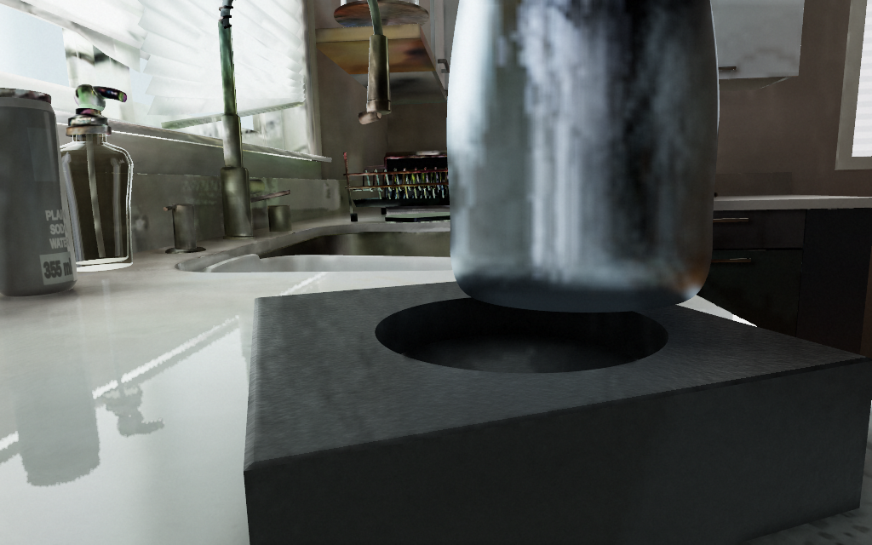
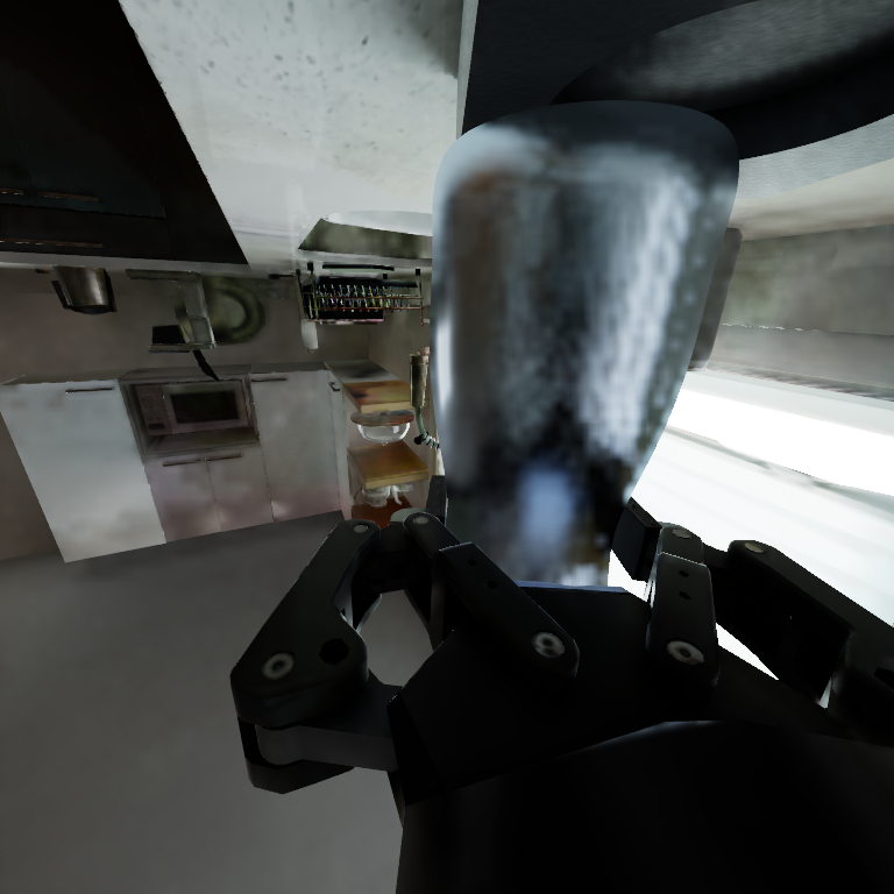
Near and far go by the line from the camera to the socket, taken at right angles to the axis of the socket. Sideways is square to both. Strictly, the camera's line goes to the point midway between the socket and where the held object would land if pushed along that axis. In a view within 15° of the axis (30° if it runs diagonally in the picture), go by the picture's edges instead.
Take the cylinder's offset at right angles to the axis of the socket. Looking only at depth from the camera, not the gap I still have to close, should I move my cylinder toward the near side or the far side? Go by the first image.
Toward the near side.
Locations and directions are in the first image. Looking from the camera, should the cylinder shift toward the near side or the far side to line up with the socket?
Near side
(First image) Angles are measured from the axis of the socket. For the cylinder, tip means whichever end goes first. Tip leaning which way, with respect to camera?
Toward the camera.
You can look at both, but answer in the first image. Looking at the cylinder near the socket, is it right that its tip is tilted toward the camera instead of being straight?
Yes
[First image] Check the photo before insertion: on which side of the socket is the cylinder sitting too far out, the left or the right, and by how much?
The right, 17.7 mm
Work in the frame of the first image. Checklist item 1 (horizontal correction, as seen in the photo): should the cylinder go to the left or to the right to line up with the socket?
Left
